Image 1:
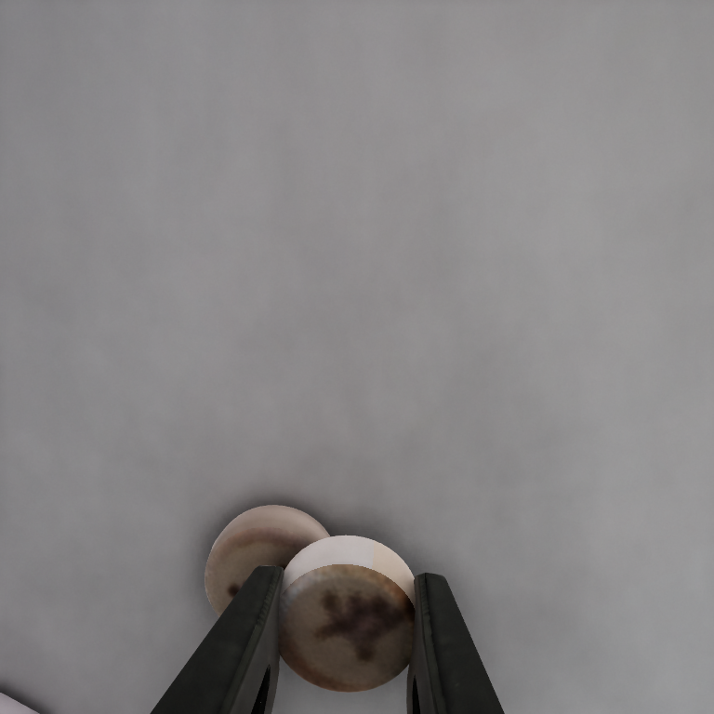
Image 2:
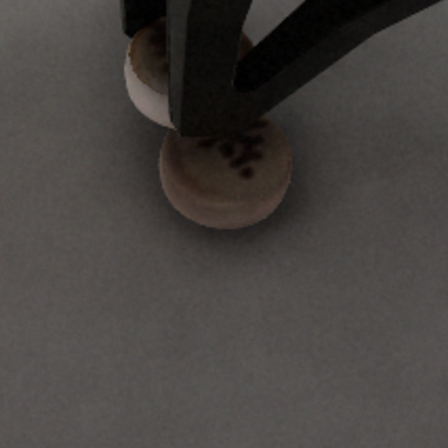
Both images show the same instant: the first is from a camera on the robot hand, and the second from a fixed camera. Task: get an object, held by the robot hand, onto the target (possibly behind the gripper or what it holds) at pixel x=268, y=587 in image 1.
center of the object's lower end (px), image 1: [348, 594]
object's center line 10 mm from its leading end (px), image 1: [345, 632]
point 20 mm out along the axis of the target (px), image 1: [242, 666]
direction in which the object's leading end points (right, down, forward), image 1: [0.04, -0.20, 0.98]
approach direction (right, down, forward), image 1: [0.04, -0.19, 0.98]
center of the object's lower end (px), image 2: [190, 86]
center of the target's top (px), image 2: [227, 149]
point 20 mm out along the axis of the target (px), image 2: [235, 79]
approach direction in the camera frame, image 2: [-0.08, 0.59, 0.81]
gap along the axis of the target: 3 mm
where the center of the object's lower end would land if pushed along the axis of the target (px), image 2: [189, 96]
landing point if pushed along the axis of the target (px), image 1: [349, 584]
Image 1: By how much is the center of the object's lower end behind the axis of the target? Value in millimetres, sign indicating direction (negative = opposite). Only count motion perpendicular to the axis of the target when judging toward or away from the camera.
-4
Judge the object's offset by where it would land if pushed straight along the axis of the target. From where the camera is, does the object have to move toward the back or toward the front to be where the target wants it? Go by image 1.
back
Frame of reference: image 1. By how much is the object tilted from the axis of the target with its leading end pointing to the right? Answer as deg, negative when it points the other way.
0
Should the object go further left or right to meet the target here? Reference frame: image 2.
right
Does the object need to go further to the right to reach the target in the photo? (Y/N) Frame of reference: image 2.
Y
